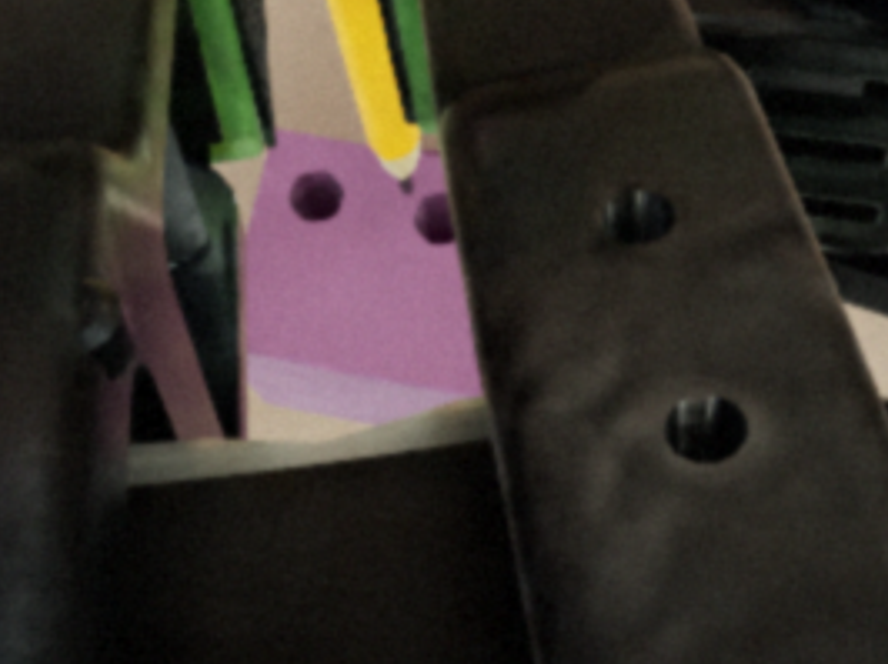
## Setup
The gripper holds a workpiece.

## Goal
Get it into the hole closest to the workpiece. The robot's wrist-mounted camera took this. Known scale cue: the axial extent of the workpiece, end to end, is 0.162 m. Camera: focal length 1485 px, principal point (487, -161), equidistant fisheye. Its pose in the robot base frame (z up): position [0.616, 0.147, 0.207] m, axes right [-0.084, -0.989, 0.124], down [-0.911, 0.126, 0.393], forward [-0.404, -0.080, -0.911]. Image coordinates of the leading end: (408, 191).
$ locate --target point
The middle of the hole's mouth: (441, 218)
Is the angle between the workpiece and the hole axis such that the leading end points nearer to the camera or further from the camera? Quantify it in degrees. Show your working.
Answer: Leading end at (408, 191)
50 mm back along its center line: (378, 70)
If it were straight, that would be at (380, 61)
The difference has a component of 8.4 px nearer to the camera
At about 7.35 px/mm, that's 8.4 / 7.35 = 1.1 mm
Its rear end leans asin(1.1 / 50) = 1° that way, so its leading end points further from the camera
Final answer: Further, 1 degree
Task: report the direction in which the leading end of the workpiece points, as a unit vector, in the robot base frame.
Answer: [-0.82, -0.03, -0.58]
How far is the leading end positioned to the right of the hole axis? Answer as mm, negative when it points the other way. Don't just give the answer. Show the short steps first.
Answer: Leading end at (408, 191), hole at (441, 218)
Gap along the axis ≈ 8.1 mm
Pushed straight in, it lands at (411, 207)
Its miss has a component of 27.5 px to the left
Scale that way ≈ 6.29 px/mm
Offset = 27.5 / 6.29 = 4.4 mm
Final answer: -4.4
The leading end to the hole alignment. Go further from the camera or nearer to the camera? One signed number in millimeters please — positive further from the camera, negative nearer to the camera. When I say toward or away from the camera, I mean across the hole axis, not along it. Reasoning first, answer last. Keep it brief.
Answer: Leading end at (408, 191), hole at (441, 218)
Gap along the axis ≈ 8.1 mm
Pushed straight in, it lands at (411, 207)
Its miss has a component of 16.2 px further from the camera
Scale that way ≈ 5.92 px/mm
Offset = 16.2 / 5.92 = 2.7 mm
Final answer: -2.7
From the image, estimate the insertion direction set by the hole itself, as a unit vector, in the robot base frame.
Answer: [-0.83, -0.02, -0.56]
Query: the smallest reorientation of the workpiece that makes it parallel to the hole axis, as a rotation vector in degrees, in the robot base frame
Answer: [0, 1, 0]
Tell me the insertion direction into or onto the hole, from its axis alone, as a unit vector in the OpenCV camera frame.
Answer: [0.02, 0.53, 0.84]
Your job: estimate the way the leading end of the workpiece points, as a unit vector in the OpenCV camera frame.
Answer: [0.03, 0.51, 0.86]
